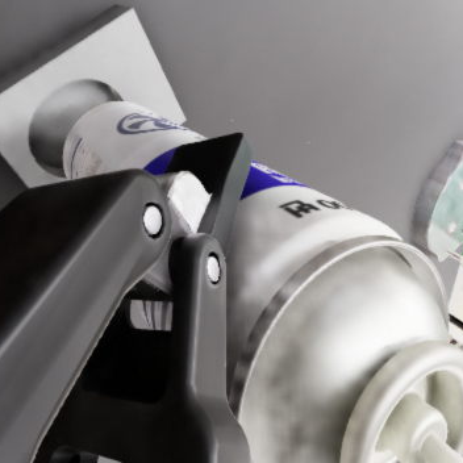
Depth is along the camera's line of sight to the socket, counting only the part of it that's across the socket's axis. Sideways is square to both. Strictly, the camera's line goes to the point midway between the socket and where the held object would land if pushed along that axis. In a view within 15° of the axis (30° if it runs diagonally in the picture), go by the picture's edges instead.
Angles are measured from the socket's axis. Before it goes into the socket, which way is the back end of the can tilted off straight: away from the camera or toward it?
The back end is tilted 12° toward the camera.

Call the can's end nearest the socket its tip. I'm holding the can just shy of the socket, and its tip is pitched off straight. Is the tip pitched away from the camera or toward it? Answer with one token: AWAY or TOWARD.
AWAY

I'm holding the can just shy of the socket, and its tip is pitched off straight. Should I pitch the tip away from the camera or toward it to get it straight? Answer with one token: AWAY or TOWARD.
TOWARD

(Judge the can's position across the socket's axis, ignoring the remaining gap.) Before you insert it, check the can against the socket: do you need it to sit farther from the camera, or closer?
Closer

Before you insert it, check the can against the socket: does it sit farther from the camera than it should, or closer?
Farther
